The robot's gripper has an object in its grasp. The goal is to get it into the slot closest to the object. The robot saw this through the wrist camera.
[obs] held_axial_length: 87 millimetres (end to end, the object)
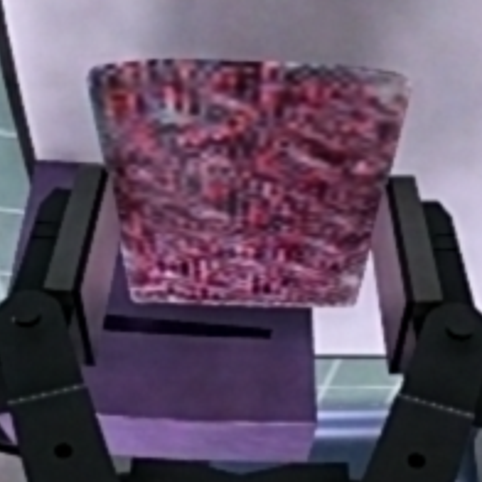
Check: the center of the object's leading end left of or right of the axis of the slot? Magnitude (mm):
22 mm right
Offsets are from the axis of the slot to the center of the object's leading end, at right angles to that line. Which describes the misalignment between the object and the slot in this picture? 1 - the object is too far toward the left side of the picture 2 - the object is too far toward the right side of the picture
2
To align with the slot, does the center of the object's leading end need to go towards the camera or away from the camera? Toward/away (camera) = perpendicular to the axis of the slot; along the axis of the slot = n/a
Away
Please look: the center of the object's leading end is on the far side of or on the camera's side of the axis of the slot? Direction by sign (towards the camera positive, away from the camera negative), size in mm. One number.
4
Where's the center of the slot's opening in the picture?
(162, 326)
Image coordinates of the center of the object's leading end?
(243, 304)
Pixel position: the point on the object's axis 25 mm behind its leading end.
(244, 254)
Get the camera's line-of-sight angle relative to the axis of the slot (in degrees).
26
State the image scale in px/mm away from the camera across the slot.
3.2
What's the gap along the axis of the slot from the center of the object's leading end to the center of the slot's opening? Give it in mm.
19 mm
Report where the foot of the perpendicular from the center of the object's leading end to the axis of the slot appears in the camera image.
(157, 293)
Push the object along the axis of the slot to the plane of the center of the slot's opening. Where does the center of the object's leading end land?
(242, 336)
